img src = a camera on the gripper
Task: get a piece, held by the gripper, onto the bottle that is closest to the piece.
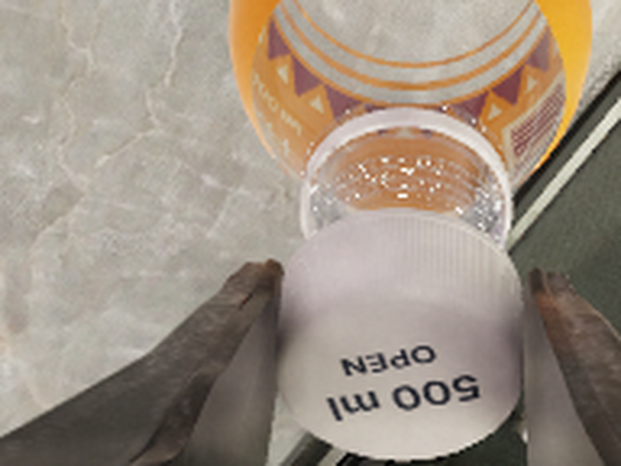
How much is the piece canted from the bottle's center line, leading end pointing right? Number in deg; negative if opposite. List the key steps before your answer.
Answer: Leading end at [401, 301]
10 mm back along its center line: [399, 359]
If it were straight, that would be at [400, 354]
The difference has a component of 0.5 px left
At about 8.44 px/mm, that's 0.5 / 8.44 = 0.1 mm
Its tail end leans asin(0.1 / 10) = 1° that way, so its leading end points right
=> +1
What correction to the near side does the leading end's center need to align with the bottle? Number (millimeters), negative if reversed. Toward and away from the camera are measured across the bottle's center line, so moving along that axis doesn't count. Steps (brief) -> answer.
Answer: Leading end at [401, 301], bottle at [401, 270]
Gap along the axis ≈ 6.6 mm
Pushed straight on, it lands at [402, 269]
Its miss has a component of 1.3 px to the near side
Scale that way ≈ 6.11 px/mm
Offset = 1.3 / 6.11 = 0.2 mm
=> -0.2
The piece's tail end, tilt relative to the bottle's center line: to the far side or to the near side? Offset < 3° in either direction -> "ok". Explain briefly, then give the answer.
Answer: If it were straight, the piece would be seen about 39° from end-on
It's seen about 43° from end-on
Its tail end leans 43 - 39 = 4° to the far side, so its leading end points to the near side
=> Far side
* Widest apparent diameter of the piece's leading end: 241 px
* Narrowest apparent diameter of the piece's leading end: 175 px
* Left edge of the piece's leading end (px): [281, 297]
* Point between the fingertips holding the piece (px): [401, 262]
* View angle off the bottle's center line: 38°
